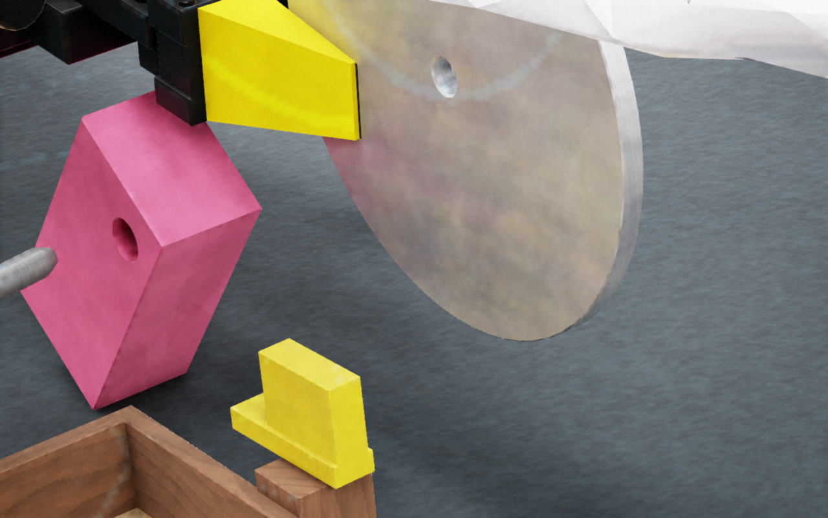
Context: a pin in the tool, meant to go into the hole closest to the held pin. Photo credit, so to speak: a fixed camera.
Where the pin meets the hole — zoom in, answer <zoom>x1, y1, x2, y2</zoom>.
<zoom>0, 100, 240, 340</zoom>
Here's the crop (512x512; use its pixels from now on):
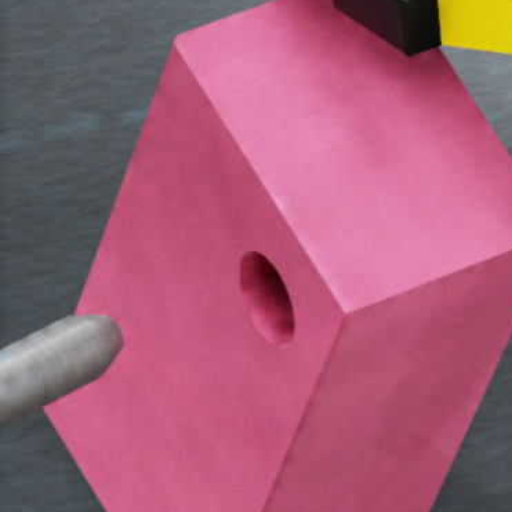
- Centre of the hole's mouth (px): (267, 299)
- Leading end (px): (111, 333)
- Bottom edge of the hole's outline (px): (285, 347)
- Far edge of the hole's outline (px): (246, 307)
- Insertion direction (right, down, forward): [0.80, -0.33, 0.50]
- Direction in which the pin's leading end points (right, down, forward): [0.66, -0.37, 0.66]
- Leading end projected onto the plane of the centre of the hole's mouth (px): (261, 275)
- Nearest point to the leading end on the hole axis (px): (116, 357)
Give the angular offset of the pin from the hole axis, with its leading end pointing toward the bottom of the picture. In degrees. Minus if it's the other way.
-5
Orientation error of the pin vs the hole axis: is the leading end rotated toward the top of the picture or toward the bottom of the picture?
Up
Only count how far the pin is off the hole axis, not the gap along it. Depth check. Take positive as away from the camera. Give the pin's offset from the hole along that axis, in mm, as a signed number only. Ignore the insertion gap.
-0.8
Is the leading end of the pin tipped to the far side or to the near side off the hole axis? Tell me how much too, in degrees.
Far side, 12°
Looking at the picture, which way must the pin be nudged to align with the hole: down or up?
Down
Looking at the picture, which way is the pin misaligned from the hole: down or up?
Up
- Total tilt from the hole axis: 13°
